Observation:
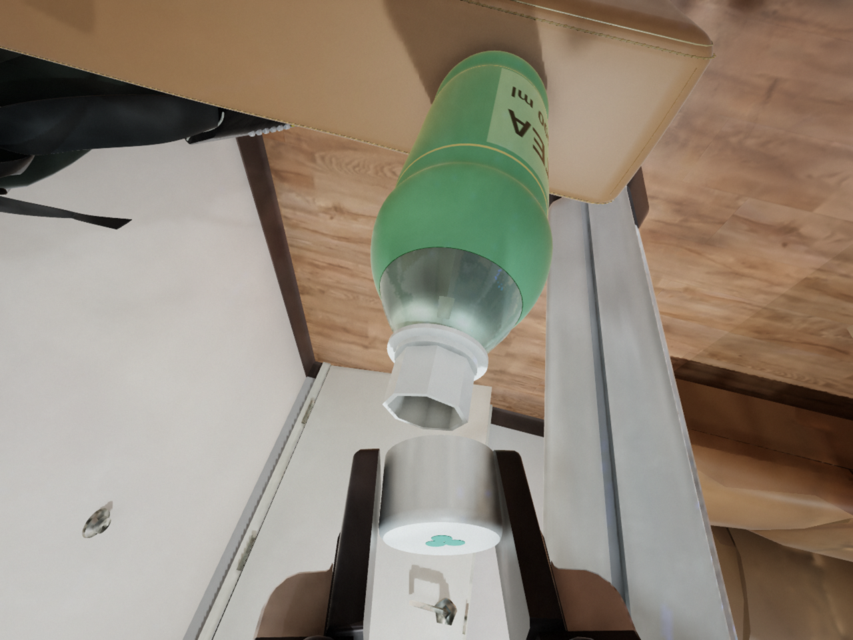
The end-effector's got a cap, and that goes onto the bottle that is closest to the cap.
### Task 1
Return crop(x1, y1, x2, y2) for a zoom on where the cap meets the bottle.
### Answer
crop(320, 350, 550, 580)
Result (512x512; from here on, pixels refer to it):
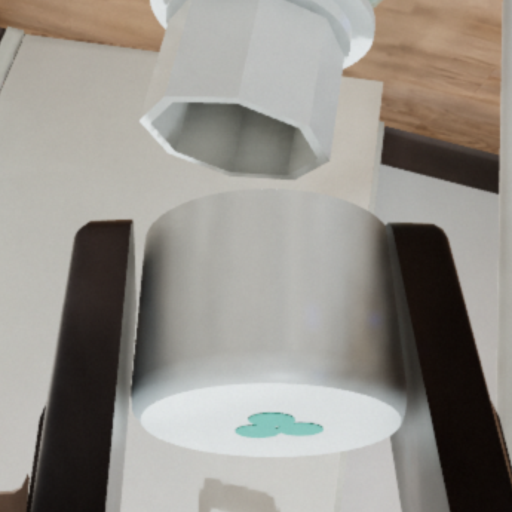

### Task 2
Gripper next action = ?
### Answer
Swing the cap's rear end 11° left and 8° farther from the camera, pivoting on its leading end. Move the cap 6.8 mm left and 3.7 mm closer to the camera. Then guide it straight on.

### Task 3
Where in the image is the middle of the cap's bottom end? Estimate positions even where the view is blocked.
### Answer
(267, 248)

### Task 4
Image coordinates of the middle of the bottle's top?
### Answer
(233, 141)

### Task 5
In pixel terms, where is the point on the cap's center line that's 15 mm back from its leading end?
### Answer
(269, 382)

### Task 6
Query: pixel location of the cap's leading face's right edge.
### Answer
(388, 254)

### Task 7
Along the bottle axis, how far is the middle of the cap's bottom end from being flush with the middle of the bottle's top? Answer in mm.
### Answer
10.8 mm

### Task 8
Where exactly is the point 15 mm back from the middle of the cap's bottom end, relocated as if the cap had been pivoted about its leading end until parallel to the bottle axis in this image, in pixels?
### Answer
(242, 383)

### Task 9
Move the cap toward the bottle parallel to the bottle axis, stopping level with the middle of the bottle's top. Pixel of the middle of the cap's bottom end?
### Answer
(283, 164)
